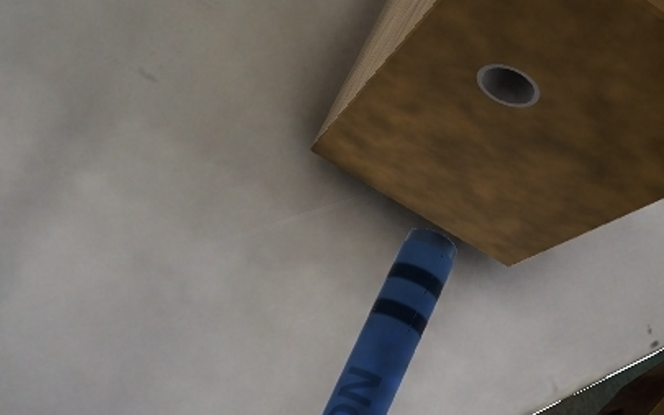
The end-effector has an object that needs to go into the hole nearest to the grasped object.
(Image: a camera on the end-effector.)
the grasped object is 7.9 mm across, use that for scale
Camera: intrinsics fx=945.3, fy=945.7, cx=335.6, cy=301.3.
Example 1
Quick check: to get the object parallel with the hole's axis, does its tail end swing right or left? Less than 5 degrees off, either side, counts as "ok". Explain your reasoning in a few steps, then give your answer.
Leading end at (434, 240)
20 mm back along its center line: (377, 363)
If it were straight, that would be at (378, 363)
The difference has a component of 0.7 px left
At about 7.34 px/mm, that's 0.7 / 7.34 = 0.1 mm
Its tail end leans asin(0.1 / 20) = 0° that way
Answer: ok
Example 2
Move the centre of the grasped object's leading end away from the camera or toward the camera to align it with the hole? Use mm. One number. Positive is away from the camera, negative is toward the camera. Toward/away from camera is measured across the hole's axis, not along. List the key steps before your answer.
Leading end at (434, 240), hole at (507, 86)
Gap along the axis ≈ 31.5 mm
Pushed straight in, it lands at (512, 67)
Its miss has a component of 19.5 px toward the camera
Scale that way ≈ 3.73 px/mm
Offset = 19.5 / 3.73 = 5.2 mm
Answer: +5.2
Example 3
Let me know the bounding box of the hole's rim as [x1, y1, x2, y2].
[481, 67, 534, 104]
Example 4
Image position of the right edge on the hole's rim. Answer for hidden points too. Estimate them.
(533, 97)
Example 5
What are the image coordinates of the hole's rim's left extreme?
(482, 75)
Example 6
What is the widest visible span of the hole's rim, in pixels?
55 px
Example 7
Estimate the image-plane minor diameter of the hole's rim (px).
32 px
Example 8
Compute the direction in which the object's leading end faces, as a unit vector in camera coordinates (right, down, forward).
[0.42, -0.86, 0.30]
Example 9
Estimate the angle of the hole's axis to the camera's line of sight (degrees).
57 degrees
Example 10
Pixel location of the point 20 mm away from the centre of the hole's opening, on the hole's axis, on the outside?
(461, 190)
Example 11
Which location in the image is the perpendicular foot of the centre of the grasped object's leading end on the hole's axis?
(432, 254)
